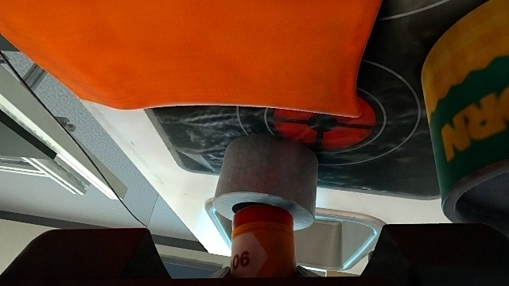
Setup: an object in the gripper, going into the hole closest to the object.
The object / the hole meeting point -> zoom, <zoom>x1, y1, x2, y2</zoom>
<zoom>200, 146, 340, 286</zoom>
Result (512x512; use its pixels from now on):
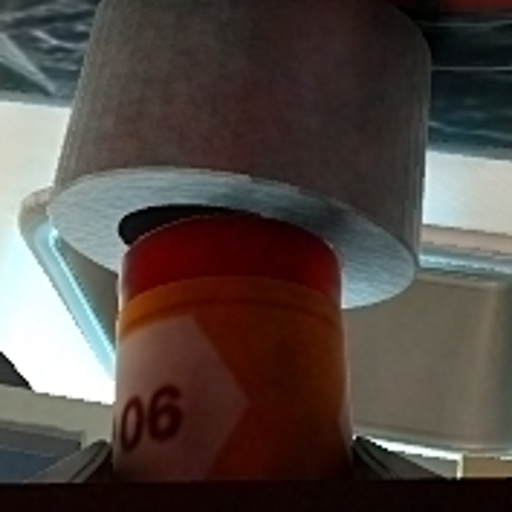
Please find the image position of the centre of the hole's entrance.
(229, 249)
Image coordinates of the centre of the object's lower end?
(229, 261)
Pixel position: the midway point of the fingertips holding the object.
(222, 465)
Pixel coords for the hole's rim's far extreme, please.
(224, 284)
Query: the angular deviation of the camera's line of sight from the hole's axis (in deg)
71°
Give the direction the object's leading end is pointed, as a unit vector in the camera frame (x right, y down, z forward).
[0.00, -0.76, 0.65]
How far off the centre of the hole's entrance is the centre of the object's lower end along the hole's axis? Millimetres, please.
4 mm
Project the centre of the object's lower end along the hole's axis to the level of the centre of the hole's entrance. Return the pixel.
(233, 238)
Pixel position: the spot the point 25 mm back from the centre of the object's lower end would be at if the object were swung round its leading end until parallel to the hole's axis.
(203, 429)
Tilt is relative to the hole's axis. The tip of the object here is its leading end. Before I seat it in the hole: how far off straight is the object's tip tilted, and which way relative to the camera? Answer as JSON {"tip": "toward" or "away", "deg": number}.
{"tip": "away", "deg": 9}
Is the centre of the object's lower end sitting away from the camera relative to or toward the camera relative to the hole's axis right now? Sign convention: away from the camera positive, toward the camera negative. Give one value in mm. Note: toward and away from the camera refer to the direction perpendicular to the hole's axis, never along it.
-6
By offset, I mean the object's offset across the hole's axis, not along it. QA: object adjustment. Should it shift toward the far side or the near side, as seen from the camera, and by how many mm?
Far side, 6 mm
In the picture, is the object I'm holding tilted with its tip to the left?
Yes
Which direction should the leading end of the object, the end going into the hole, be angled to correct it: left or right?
right
